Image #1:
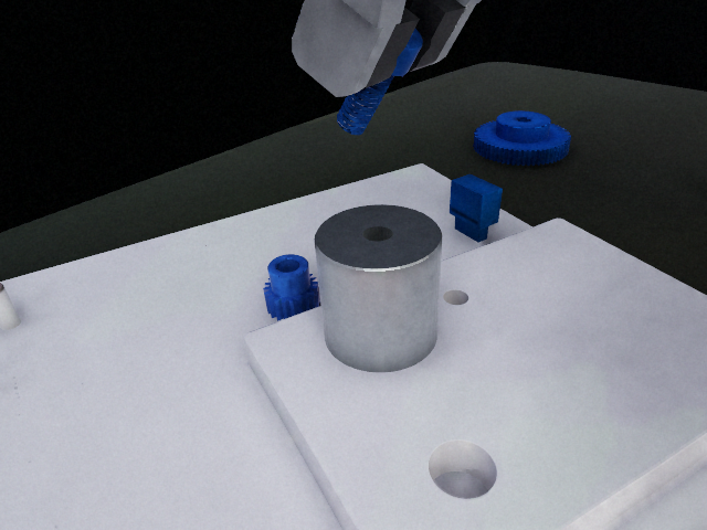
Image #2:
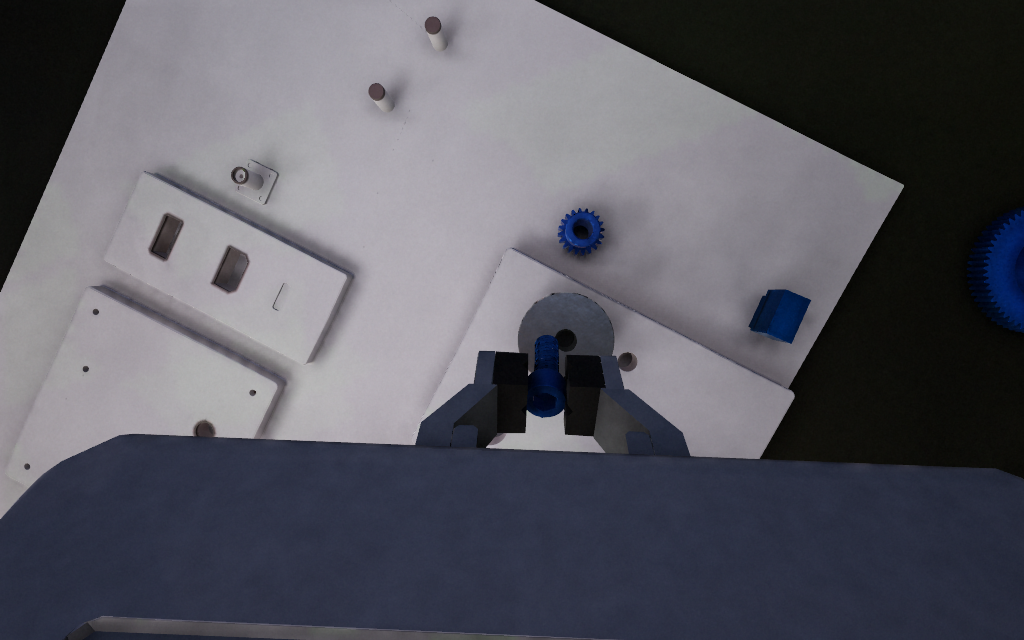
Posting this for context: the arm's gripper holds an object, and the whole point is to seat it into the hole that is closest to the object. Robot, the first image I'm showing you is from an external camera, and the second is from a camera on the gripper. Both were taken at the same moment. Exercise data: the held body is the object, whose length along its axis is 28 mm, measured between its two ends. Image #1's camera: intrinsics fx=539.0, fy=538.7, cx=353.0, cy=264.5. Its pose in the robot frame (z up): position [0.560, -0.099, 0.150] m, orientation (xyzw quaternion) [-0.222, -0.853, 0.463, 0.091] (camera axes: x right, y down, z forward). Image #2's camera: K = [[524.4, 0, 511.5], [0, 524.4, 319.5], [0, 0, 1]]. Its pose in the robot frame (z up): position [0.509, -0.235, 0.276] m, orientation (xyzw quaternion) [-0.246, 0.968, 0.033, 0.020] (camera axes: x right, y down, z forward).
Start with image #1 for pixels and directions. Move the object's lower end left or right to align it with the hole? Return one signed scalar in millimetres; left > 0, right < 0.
-6.5
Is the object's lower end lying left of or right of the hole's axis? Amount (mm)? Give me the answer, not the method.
6.5 mm left
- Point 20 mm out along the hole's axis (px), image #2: (568, 345)
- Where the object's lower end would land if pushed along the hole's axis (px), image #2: (545, 334)
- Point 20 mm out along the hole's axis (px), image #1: (376, 172)
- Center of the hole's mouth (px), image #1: (377, 233)
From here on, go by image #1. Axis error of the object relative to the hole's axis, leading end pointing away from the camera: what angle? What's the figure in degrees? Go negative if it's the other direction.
+20
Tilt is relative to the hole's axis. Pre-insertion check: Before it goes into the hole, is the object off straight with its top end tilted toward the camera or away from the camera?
Its top end is tilted 20° toward the camera.
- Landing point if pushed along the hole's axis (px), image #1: (356, 243)
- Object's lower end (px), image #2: (546, 343)
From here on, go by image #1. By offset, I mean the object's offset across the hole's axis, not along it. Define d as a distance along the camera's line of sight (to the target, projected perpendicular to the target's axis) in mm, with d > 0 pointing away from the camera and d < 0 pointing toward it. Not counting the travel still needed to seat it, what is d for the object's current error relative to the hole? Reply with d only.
-5.3
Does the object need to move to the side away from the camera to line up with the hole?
Yes
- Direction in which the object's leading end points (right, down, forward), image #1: [-0.38, 0.55, 0.74]
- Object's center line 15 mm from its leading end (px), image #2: (545, 372)
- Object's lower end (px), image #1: (350, 124)
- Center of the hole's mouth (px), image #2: (565, 340)
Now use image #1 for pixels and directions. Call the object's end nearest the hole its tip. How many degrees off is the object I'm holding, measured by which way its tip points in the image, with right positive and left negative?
-25°
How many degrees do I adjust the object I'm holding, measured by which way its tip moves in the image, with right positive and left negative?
25°
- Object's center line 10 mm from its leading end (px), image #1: (365, 93)
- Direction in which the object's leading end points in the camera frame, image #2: [0.07, -0.57, 0.82]
